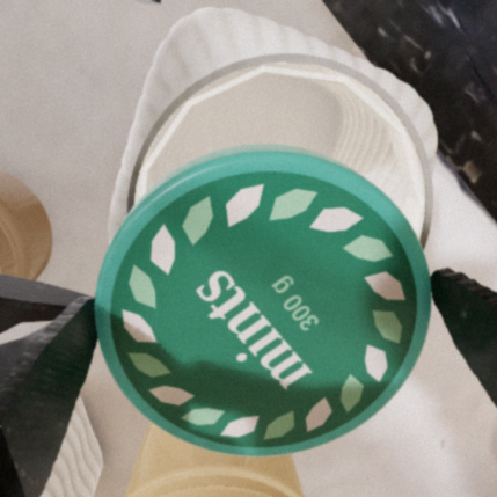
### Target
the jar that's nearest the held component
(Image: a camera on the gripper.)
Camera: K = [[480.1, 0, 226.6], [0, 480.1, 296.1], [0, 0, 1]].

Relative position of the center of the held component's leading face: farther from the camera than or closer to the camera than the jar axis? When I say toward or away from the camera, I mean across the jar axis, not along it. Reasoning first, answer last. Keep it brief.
Leading end at (259, 306), jar at (279, 224)
Gap along the axis ≈ 7.8 mm
Pushed straight on, it lands at (257, 295)
Its miss has a component of 61.5 px farther from the camera
Scale that way ≈ 3.26 px/mm
Offset = 61.5 / 3.26 = 18.9 mm
Answer: farther

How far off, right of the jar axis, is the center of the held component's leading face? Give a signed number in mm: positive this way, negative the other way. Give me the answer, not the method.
-12.0

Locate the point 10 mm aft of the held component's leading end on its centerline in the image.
(262, 322)

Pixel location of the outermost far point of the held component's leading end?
(298, 426)

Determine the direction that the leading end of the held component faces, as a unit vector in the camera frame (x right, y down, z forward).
[-0.01, -0.40, 0.92]

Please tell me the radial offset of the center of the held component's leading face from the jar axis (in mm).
22.4
